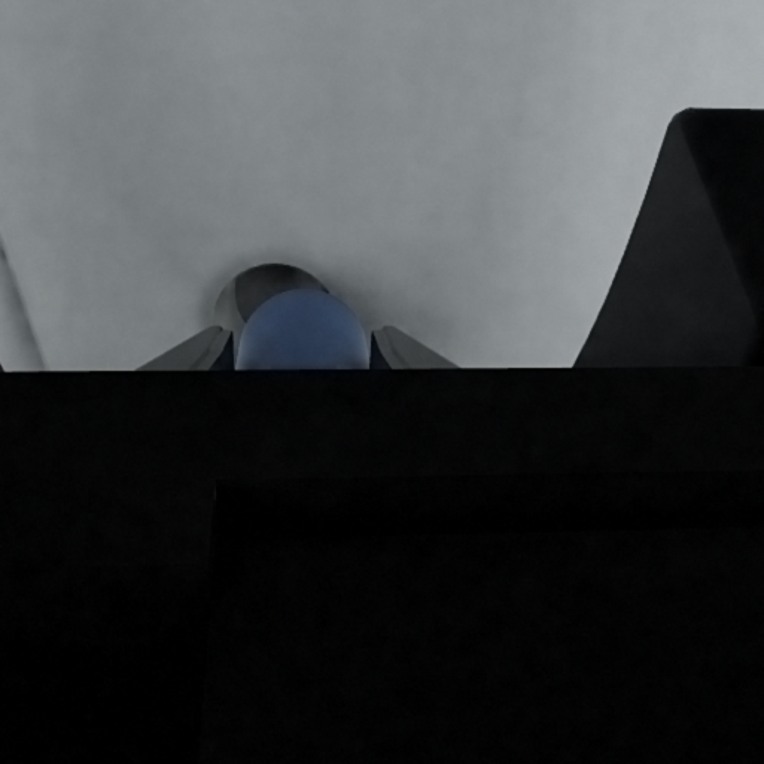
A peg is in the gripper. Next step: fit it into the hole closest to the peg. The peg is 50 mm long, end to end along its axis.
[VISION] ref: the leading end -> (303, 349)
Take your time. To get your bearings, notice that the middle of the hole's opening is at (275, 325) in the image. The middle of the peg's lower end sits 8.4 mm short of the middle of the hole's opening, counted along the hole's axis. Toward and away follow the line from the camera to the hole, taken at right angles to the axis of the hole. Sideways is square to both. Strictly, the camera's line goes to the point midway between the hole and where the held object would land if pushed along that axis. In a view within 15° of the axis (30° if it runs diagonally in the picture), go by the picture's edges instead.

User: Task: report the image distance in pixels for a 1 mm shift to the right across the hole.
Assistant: 7.5

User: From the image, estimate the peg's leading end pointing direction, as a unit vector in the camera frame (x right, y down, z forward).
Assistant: [-0.13, -0.07, 0.99]

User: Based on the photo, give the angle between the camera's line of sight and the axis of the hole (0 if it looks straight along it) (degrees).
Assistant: 22°

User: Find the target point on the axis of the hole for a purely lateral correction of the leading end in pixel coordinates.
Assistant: (263, 347)

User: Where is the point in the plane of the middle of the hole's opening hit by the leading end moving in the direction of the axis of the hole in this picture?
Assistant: (313, 327)

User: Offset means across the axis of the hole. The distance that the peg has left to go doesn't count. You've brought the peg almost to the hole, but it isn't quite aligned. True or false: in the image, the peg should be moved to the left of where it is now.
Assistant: True

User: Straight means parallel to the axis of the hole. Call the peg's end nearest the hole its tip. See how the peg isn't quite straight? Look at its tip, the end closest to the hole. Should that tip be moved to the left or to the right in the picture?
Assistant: Right

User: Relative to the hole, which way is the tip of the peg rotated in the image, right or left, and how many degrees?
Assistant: Left, 5 degrees

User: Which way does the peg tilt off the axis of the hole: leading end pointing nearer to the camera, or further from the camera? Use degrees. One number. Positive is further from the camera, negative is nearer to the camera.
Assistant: 8

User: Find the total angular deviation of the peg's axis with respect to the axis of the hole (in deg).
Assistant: 10°
